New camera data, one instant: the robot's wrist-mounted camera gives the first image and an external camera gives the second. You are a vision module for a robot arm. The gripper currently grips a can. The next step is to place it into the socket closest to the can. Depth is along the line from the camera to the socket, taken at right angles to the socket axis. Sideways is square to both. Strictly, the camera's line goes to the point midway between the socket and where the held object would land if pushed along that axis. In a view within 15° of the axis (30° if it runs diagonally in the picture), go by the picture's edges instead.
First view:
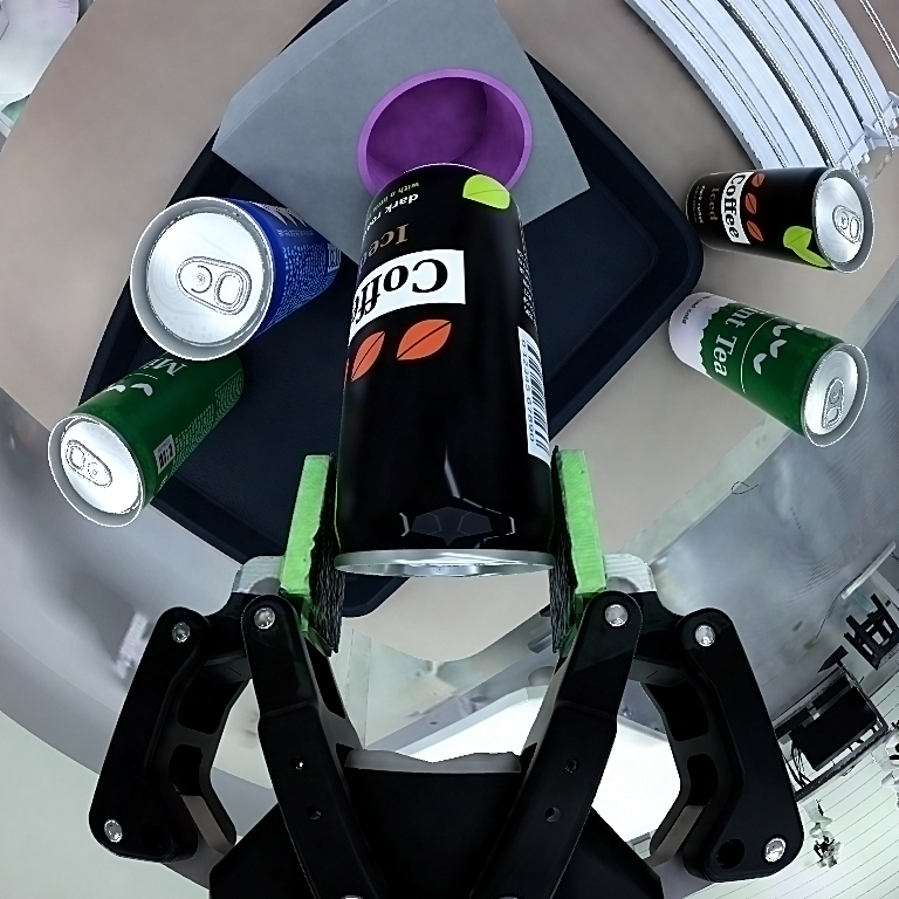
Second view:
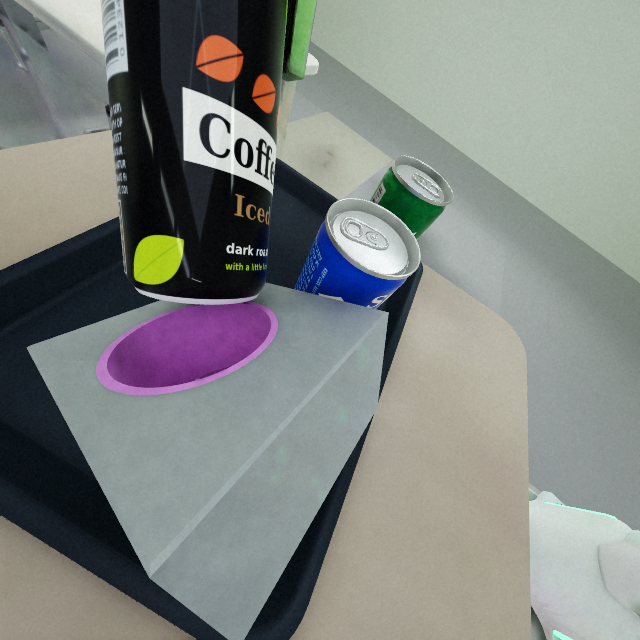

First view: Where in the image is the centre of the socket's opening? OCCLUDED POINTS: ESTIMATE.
(448, 151)

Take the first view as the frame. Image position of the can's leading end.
(443, 214)

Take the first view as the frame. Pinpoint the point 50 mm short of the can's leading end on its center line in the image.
(443, 329)

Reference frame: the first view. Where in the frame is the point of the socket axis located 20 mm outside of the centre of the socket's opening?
(466, 176)

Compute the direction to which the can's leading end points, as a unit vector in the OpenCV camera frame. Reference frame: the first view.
[-0.01, -0.95, 0.33]

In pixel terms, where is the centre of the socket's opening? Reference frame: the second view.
(198, 333)

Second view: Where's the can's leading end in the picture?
(203, 291)

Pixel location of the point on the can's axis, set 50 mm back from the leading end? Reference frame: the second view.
(204, 163)

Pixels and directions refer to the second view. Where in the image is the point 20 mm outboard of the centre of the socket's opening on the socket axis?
(180, 284)

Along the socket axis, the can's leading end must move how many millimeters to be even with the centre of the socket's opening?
9 mm

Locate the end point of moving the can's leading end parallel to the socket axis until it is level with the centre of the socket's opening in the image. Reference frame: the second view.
(208, 309)

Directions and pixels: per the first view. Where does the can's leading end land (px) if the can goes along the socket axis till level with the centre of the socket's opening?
(437, 203)

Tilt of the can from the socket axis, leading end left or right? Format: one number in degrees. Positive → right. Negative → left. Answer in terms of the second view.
-16

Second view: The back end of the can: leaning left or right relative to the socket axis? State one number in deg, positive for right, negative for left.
16

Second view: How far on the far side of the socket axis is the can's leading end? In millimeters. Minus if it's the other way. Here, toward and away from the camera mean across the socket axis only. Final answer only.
20

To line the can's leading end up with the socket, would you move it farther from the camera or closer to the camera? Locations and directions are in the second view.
Closer

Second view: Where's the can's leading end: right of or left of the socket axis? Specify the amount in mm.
Right, 7 mm

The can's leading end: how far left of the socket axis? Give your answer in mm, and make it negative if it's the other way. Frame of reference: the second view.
-7

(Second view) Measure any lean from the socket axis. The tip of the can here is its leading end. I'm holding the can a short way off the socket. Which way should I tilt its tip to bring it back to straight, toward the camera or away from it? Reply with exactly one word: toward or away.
away

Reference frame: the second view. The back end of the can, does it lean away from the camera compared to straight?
Yes

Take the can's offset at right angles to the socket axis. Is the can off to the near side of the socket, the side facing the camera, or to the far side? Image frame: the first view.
far
